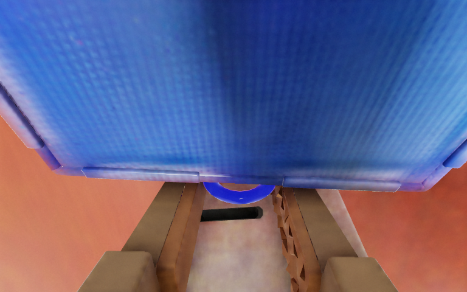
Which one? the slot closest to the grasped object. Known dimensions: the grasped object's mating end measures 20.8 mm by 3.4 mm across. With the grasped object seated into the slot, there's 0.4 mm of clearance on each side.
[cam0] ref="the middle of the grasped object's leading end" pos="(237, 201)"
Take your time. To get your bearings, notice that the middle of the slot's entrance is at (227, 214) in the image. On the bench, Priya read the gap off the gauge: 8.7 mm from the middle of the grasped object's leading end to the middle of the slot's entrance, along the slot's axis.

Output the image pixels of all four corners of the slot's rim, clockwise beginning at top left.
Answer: (198, 210), (257, 207), (258, 217), (196, 221)
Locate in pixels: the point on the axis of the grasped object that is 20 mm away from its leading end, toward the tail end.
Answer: (241, 155)
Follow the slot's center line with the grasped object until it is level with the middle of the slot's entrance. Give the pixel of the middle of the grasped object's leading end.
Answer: (240, 215)
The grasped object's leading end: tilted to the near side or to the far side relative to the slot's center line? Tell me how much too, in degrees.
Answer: far side, 3 deg
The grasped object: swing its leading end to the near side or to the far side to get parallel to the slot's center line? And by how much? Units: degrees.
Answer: near side, 3 deg
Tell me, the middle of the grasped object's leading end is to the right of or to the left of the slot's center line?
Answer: right
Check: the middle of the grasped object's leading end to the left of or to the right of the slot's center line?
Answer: right
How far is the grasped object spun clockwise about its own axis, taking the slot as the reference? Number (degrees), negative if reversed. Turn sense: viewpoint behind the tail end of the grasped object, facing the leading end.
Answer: +1
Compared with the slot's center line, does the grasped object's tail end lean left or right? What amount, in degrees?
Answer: right, 9 deg
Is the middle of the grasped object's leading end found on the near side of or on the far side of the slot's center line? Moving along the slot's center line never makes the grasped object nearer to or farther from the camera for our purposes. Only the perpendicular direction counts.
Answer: near side
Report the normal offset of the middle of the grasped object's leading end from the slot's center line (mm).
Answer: 4.7 mm
